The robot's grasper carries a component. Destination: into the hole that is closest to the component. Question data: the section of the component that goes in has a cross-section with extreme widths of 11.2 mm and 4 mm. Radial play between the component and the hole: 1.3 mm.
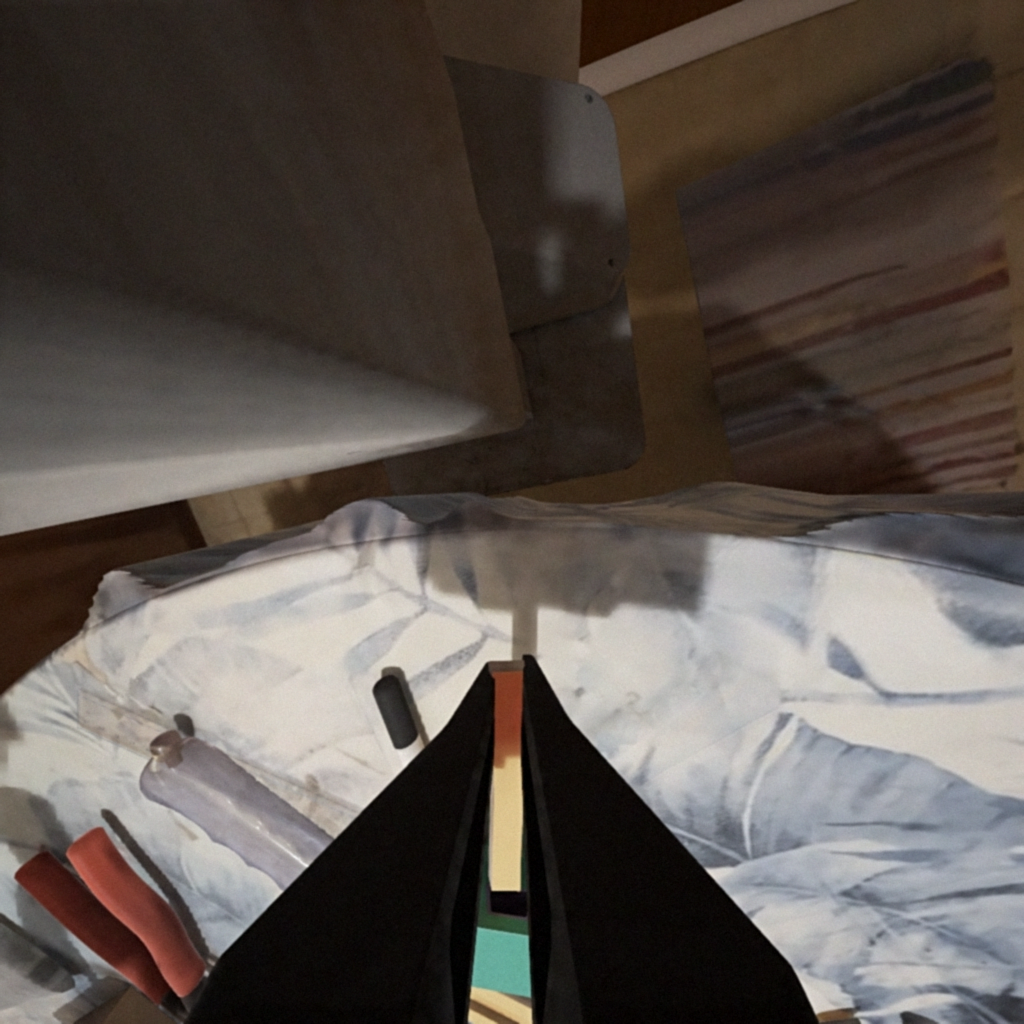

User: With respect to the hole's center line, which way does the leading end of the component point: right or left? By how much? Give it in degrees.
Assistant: 0.4° left

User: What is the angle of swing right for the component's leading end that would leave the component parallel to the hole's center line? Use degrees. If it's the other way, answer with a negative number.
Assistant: 0.4

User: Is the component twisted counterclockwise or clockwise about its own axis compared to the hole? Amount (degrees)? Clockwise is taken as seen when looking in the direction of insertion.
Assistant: 6.4° counterclockwise

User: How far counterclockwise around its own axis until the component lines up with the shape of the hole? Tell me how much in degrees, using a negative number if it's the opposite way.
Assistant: -6.4

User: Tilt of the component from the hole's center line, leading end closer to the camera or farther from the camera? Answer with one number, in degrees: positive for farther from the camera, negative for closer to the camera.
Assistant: 5.1

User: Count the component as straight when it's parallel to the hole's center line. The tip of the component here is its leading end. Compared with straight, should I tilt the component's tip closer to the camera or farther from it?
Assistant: Closer to the camera.

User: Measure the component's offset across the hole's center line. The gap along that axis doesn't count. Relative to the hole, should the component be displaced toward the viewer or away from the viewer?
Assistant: Toward the viewer

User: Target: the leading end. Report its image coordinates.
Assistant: (504, 883)

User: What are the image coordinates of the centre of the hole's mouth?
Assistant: (507, 901)

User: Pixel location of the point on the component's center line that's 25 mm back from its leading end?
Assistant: (504, 837)

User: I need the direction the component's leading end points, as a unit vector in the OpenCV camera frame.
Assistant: [-0.01, 0.94, 0.33]

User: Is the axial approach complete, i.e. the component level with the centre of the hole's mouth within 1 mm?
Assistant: No

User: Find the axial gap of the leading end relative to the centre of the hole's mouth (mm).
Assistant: 4.5

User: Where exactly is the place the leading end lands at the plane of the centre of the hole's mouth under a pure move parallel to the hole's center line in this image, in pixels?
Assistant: (504, 892)

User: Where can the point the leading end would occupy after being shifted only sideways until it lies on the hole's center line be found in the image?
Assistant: (507, 892)
